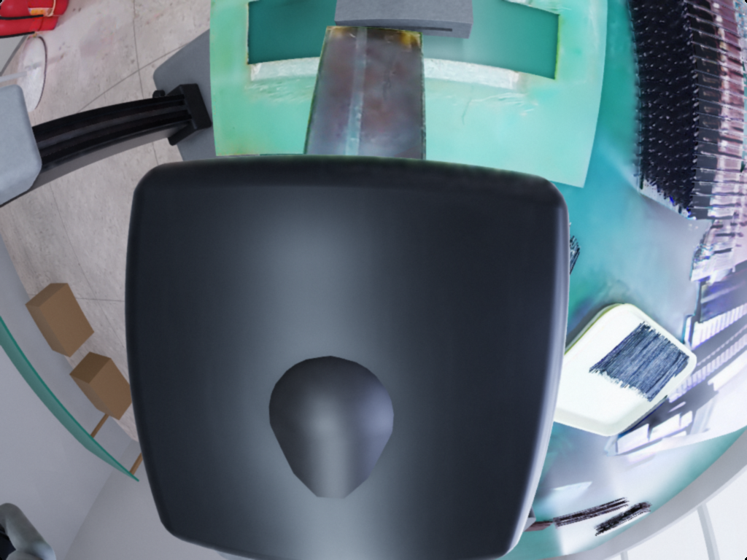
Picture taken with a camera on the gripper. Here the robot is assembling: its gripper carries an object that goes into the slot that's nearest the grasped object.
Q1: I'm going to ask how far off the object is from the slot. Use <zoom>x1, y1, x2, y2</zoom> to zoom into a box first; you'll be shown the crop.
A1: <zoom>250, 10, 490, 250</zoom>
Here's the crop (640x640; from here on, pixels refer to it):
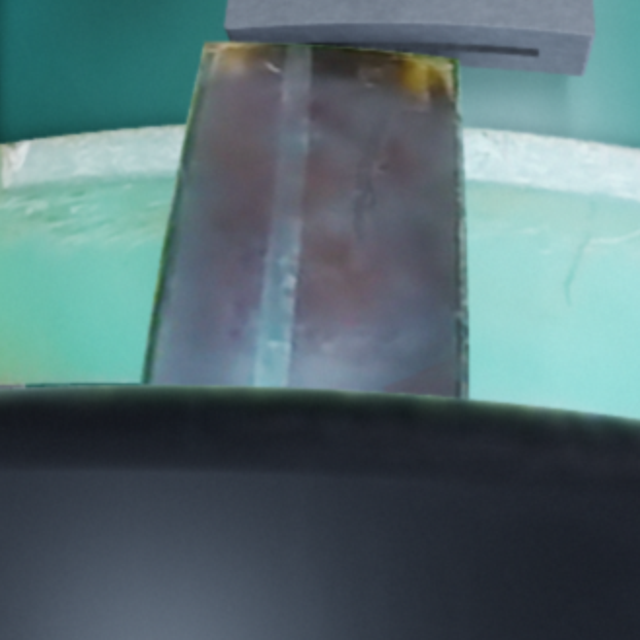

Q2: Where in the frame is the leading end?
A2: [332, 49]

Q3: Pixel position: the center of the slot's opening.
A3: [408, 46]

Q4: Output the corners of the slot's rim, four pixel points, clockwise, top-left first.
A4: [278, 44], [539, 49], [538, 56], [280, 51]

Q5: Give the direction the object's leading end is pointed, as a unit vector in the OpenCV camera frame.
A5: [0.05, -0.99, 0.11]

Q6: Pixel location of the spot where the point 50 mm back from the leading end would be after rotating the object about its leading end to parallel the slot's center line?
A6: [321, 200]

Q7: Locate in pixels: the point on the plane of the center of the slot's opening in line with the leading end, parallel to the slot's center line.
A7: [332, 47]

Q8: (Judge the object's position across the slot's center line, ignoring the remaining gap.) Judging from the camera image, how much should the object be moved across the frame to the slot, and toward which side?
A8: 20.6 mm toward the right

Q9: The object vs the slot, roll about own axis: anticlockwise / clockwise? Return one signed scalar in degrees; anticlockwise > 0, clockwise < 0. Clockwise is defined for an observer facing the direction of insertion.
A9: -10

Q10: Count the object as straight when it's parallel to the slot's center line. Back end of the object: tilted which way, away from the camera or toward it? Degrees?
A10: Toward the camera, 17°

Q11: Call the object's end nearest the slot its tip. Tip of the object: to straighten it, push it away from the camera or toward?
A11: Toward

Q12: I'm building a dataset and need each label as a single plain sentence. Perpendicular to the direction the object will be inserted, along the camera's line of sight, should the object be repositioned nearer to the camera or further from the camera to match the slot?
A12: It should be repositioned nearer to the camera.

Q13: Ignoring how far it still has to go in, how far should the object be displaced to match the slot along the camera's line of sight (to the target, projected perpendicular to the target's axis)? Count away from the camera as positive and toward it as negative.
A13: -3.1 mm

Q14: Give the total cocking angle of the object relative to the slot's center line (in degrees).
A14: 17 degrees
